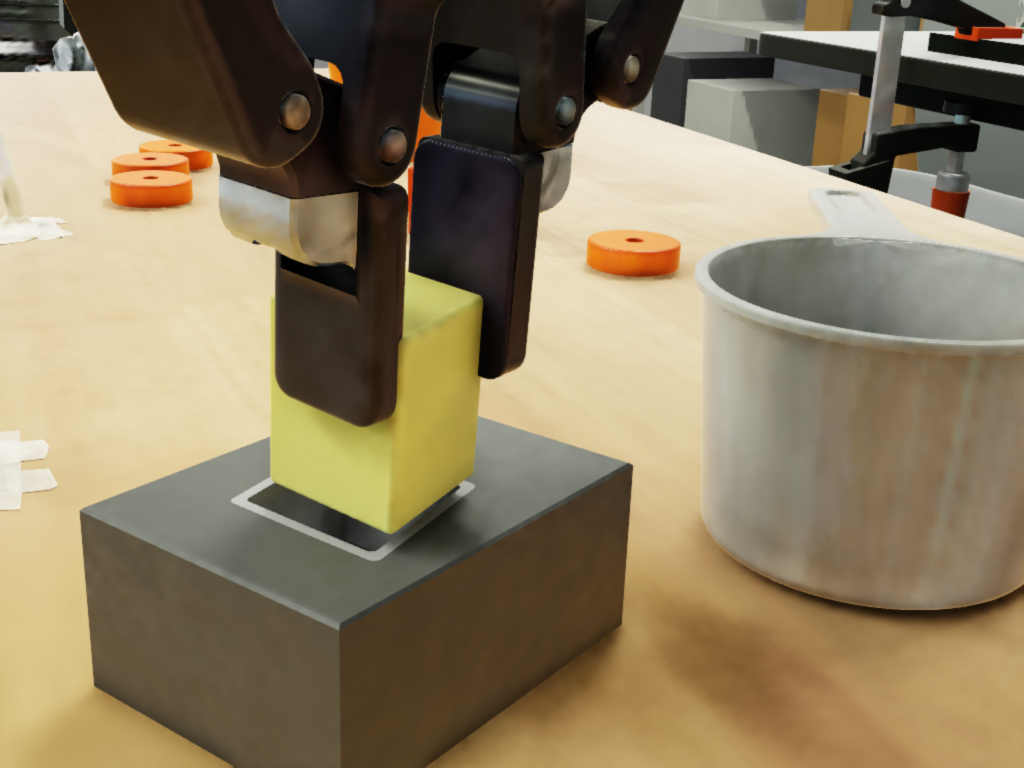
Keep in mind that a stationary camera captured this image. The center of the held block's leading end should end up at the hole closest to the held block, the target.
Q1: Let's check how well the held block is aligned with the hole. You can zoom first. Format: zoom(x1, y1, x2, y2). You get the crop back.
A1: zoom(180, 320, 570, 710)
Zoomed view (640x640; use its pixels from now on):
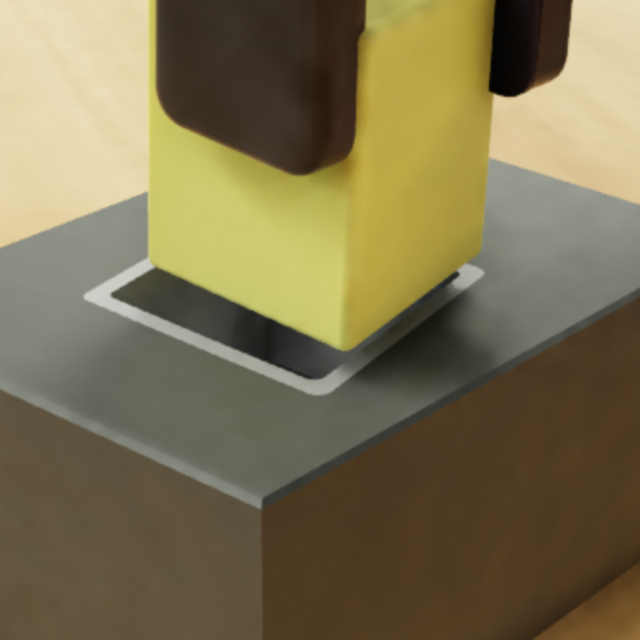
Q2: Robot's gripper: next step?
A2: Tilt the held block's back end 2 degrees to the far side, pivoting on its lower end. Move the held block 3.1 mm left and 2.6 mm to the far side. Then guide it straight in.
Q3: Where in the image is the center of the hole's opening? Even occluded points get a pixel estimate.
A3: (288, 284)
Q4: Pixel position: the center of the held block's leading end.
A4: (318, 260)
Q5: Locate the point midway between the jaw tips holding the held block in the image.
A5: (368, 103)
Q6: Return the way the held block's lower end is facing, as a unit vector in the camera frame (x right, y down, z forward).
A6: [-0.07, 0.93, 0.37]
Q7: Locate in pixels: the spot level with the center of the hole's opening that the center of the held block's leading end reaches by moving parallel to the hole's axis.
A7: (318, 294)
